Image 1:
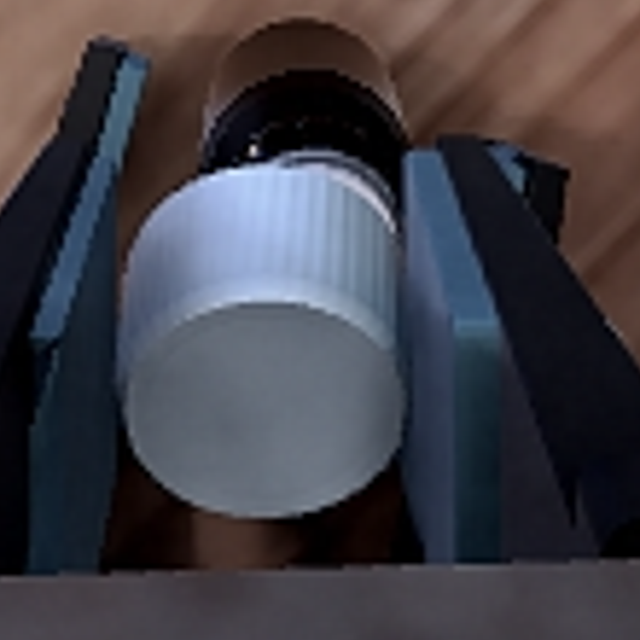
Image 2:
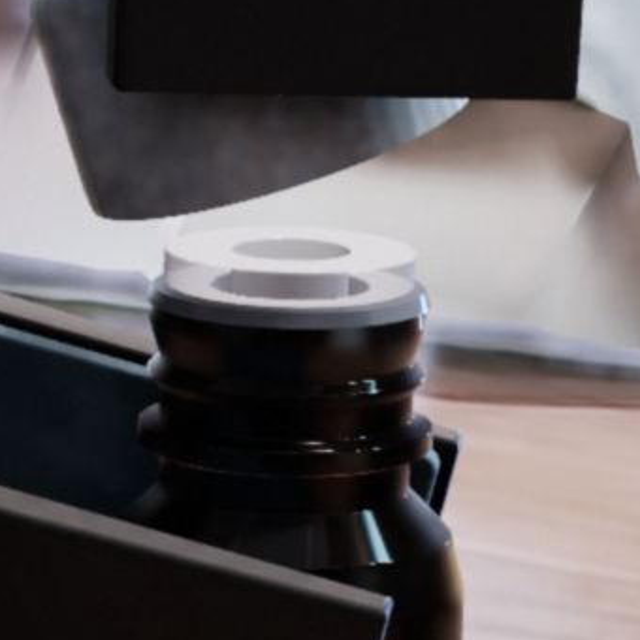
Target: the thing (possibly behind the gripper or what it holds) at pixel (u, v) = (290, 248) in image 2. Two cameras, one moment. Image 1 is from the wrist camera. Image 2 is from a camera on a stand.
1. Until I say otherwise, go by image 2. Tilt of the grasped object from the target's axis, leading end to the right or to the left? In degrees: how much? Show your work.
Leading end at [281, 148]
10 mm back along its center line: [237, 9]
If it were straight, that would be at [285, 2]
The difference has a component of 48.1 px to the left
At about 14.83 px/mm, that's 48.1 / 14.83 = 3.2 mm
Its tail end leans asin(3.2 / 10) = 19° that way, so its leading end points to the right
=> right, 19°

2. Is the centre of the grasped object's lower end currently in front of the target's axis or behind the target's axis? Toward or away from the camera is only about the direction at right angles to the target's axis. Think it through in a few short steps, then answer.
Image 2: leading end at [281, 148], target at [290, 248]
Image 1: leading end at [266, 280], target at [314, 255]
Let g be the gap along the axis, d the offset away from image 2's camera, and s the offset to the right in image 2
s ≈ -0.8 mm
In image 2 it looks 6.8 mm out along the axis: 0.98 g + 0.18 d = 6.8
In image 1 it looks -5.0 mm across the axis (right is positive): -0.97 d + 0.25 s = -5.0
Solving: g = 6.0 mm, d = 4.9 mm
=> behind

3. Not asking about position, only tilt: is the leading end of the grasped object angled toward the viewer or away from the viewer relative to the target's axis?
away

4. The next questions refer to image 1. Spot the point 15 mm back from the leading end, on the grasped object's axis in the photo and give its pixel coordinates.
[265, 403]

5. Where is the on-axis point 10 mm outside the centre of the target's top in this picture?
[318, 297]

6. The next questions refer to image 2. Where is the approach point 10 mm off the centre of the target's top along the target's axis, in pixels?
[294, 102]

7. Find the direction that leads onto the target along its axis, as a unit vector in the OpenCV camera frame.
[-0.04, 0.98, 0.19]

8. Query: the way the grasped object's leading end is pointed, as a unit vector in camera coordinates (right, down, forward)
[0.29, 0.93, 0.24]

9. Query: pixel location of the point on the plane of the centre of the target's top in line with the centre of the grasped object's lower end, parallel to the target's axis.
[279, 235]

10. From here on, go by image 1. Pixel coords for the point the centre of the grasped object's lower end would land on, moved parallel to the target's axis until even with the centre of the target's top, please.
[265, 256]
